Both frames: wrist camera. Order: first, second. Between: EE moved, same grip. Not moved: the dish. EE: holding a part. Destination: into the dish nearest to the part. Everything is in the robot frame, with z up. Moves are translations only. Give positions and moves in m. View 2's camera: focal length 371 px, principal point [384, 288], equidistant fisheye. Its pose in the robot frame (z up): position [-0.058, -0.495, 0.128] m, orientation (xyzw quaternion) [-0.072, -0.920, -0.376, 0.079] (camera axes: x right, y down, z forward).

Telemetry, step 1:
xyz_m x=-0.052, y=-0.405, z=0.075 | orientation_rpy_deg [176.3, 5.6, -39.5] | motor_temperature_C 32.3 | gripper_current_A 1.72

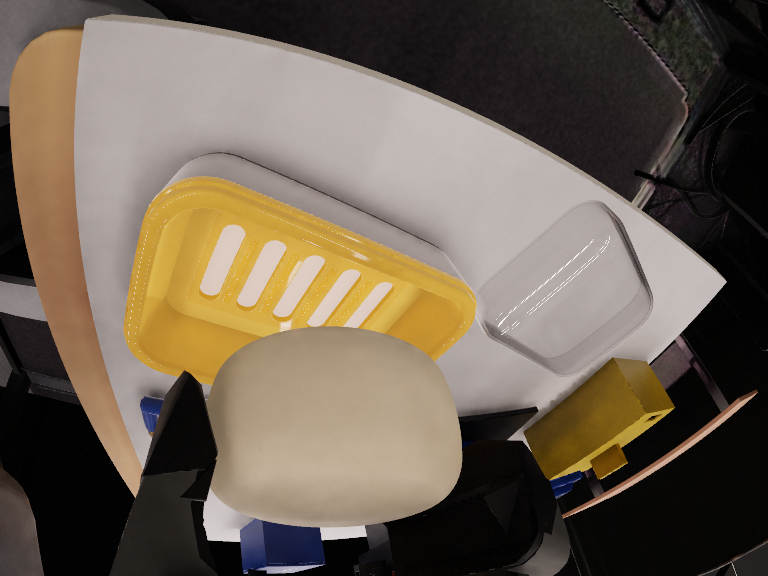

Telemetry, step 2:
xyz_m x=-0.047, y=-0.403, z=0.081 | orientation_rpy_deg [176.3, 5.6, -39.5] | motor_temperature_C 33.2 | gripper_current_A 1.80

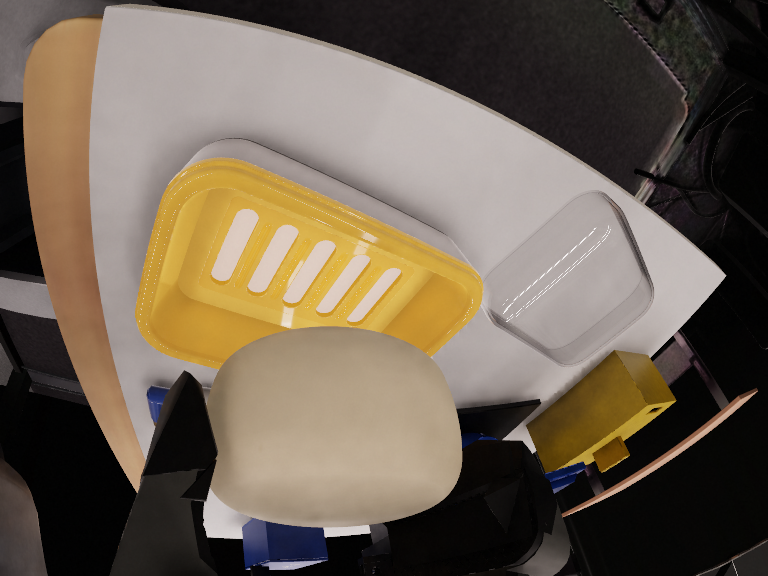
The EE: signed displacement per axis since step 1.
x=0.005, y=0.002, z=0.006
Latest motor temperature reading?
33.2 C
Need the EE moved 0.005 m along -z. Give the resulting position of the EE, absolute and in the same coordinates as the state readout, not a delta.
x=-0.047, y=-0.403, z=0.076
